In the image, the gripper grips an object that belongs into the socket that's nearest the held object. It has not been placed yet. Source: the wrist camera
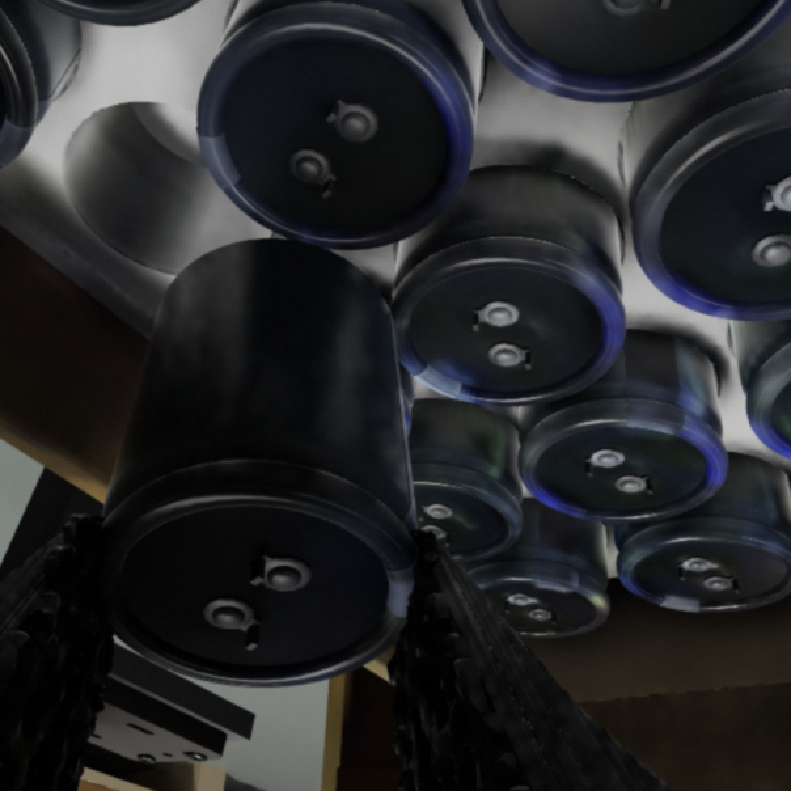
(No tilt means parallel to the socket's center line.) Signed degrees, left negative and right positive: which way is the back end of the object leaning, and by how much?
+5°
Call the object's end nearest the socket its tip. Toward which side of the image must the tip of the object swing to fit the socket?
Right
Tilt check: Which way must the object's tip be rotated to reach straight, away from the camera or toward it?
The tip must be rotated 15° toward the camera.
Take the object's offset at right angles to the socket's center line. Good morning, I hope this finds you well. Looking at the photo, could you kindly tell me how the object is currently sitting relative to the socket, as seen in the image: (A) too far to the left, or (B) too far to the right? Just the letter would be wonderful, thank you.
B
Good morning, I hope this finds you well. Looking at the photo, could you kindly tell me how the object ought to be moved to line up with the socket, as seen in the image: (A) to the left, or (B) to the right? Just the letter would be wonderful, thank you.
A
